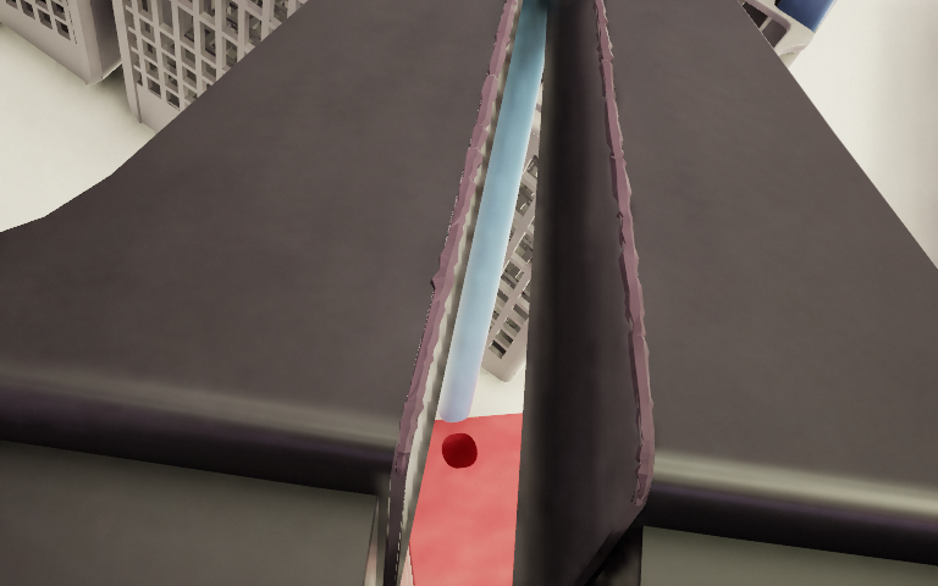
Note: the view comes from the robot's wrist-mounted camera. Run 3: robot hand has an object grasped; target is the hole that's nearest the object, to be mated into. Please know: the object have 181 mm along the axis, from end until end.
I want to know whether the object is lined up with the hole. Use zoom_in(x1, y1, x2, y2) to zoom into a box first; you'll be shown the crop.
zoom_in(370, 390, 510, 530)
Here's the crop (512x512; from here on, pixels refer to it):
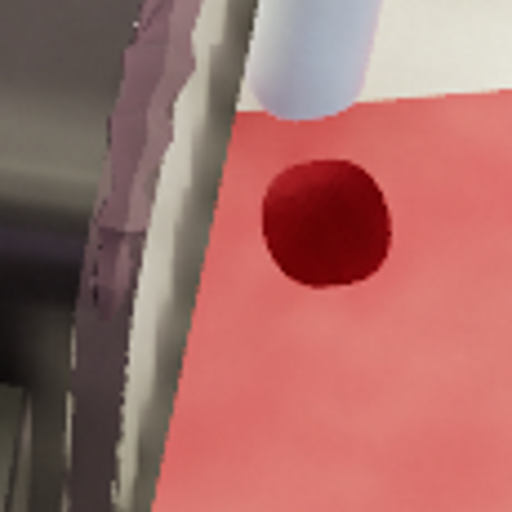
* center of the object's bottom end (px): (304, 69)
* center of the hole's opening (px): (326, 223)
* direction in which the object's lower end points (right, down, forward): [-0.07, 0.42, 0.91]
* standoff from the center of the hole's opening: 9.7 mm
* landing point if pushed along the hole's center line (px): (276, 116)
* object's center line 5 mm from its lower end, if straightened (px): (319, 44)

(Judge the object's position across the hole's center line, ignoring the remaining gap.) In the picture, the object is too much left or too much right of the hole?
Too much left

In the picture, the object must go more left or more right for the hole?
More right

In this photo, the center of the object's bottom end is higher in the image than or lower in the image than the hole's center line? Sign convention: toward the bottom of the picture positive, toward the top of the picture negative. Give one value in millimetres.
-7.0

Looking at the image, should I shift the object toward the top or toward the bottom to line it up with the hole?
Shift it toward the bottom of the image.

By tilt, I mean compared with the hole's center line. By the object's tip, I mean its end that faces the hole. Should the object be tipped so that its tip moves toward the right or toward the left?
Its tip should move toward the left.

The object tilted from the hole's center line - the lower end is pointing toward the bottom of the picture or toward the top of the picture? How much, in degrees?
0°
